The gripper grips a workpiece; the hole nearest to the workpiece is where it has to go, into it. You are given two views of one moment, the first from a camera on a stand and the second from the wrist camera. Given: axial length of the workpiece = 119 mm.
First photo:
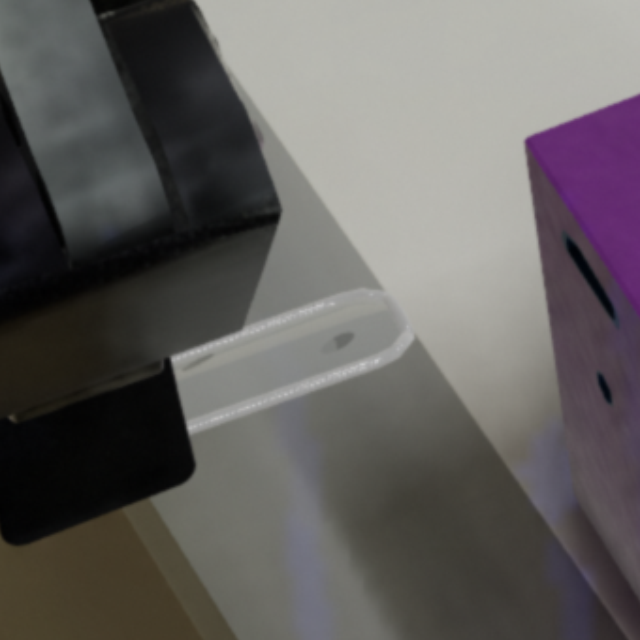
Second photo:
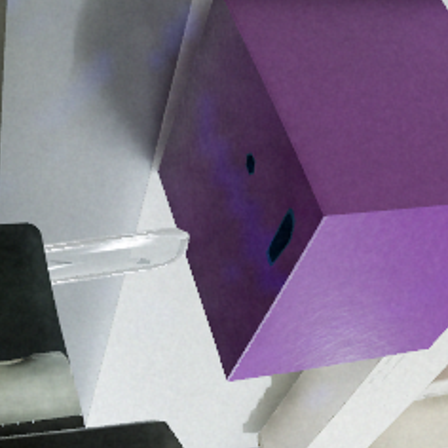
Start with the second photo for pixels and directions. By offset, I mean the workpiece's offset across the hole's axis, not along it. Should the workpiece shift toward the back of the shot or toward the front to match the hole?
Toward the back

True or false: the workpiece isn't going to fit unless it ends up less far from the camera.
False
